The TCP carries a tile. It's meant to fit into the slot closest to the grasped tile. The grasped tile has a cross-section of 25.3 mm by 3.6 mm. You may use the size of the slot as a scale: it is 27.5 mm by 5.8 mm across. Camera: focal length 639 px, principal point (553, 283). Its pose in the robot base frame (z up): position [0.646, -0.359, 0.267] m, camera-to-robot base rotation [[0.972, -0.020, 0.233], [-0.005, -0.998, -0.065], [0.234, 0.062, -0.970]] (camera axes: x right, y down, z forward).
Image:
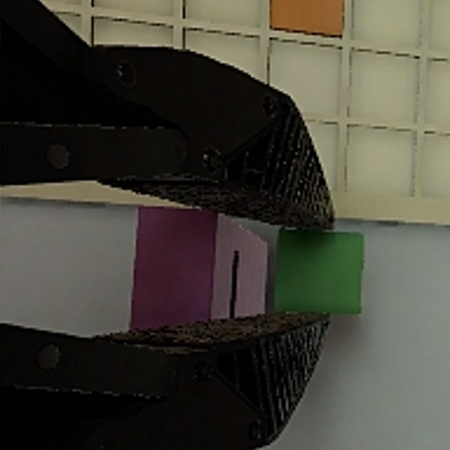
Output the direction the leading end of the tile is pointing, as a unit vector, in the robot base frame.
[-0.99, 0.07, -0.08]

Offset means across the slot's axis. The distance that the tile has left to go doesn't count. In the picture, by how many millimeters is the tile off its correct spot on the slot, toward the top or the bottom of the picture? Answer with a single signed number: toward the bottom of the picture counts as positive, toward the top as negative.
-10 mm

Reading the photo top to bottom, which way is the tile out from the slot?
Toward the top

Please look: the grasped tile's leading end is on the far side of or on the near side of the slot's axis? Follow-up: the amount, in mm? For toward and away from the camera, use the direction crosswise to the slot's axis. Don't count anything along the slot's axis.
Hard to tell from this view: probably between 15 mm to the near side and 3 mm to the near side. I'd look again from closer, or from another side.

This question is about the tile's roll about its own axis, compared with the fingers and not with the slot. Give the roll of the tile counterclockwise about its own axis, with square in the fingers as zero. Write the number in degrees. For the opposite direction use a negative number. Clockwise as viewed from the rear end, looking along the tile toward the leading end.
+1

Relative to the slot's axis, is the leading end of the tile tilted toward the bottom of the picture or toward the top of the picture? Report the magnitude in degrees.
0°

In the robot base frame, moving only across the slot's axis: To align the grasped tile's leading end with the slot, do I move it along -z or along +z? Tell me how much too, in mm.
Hard to tell from this view: probably between 7 mm -z and 5 mm +z. I'd look again from closer, or from another side.

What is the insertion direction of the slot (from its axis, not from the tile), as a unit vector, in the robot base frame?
[-1.00, 0.06, 0.00]

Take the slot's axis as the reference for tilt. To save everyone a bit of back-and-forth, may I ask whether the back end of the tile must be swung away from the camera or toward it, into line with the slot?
Away

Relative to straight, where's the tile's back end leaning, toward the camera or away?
It's leaning toward the camera.

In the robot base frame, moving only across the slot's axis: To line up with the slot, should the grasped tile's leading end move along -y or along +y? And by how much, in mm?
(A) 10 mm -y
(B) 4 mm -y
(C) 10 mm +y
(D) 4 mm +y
A
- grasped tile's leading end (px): (277, 269)
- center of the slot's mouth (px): (233, 298)
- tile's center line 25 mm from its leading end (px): (361, 273)
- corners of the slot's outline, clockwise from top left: (233, 253), (238, 255), (232, 343), (228, 343)
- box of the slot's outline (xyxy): [228, 253, 238, 343]
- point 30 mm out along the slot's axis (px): (335, 302)
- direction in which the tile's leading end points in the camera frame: [-0.99, -0.05, -0.16]
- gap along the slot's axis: 13 mm
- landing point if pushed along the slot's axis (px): (230, 267)
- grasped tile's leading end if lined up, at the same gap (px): (279, 300)
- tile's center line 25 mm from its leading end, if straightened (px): (362, 273)
